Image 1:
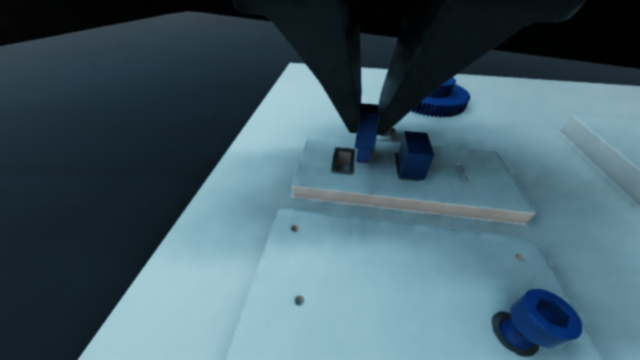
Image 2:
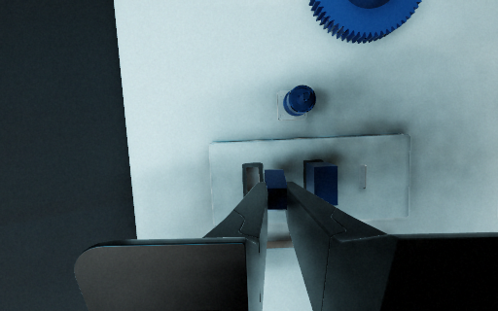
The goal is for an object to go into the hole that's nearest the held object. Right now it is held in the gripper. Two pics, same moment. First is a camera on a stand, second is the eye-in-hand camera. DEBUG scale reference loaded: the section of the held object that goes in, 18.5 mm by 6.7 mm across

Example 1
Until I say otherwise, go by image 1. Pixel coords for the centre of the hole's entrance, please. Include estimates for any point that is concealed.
(343, 160)
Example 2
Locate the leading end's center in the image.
(363, 152)
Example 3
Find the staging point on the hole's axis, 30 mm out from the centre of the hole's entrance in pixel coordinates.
(348, 111)
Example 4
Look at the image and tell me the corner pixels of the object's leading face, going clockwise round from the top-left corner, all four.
(358, 142), (369, 143), (368, 163), (356, 162)
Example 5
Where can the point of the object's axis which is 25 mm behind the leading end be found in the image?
(369, 110)
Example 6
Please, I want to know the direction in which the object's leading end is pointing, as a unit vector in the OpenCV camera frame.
[0.00, 0.74, 0.67]
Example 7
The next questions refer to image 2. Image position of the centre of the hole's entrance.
(253, 183)
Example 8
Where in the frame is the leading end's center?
(271, 185)
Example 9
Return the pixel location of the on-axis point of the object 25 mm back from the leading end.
(277, 198)
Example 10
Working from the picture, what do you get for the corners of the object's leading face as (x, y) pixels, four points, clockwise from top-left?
(265, 169), (277, 169), (277, 201), (266, 201)
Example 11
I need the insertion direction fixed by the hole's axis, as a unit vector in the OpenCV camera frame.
[-0.01, -0.10, 0.99]
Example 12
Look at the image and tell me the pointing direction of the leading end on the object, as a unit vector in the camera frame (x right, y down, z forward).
[0.01, -0.10, 1.00]
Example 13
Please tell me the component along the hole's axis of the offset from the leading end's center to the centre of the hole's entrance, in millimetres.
6.6 mm
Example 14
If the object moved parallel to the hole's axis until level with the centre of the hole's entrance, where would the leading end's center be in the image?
(270, 182)
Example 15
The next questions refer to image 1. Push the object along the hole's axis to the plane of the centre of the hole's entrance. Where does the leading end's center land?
(361, 162)
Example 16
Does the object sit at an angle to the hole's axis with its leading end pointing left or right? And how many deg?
right, 1°
